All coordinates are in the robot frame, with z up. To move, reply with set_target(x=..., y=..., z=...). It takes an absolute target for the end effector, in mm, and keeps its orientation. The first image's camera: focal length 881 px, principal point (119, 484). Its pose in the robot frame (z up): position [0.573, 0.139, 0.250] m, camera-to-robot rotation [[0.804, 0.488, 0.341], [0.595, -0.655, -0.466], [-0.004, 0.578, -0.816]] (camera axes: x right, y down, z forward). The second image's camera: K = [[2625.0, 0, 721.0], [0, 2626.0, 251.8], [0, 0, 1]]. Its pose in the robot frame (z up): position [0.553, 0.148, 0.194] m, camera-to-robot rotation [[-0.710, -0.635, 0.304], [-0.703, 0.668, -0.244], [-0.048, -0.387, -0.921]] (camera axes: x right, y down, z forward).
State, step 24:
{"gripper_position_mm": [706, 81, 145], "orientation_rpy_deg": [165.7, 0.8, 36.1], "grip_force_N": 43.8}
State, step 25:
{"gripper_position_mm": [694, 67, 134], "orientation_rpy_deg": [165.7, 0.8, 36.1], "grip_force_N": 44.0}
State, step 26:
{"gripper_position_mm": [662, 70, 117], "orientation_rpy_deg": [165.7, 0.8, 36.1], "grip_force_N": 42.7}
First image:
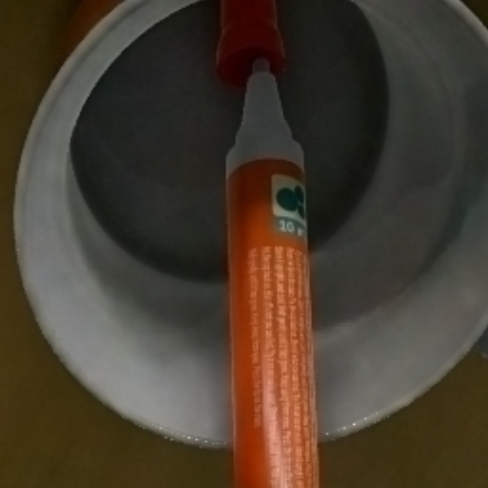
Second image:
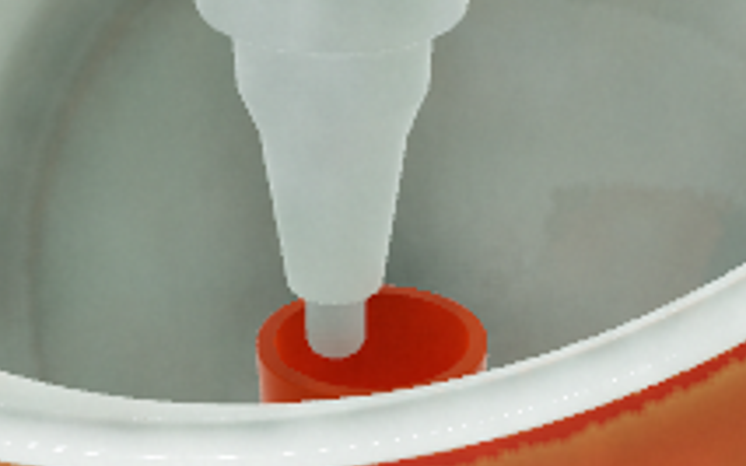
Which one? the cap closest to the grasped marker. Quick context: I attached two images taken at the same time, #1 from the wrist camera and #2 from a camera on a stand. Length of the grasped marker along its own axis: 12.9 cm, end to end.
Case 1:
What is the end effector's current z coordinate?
117 mm
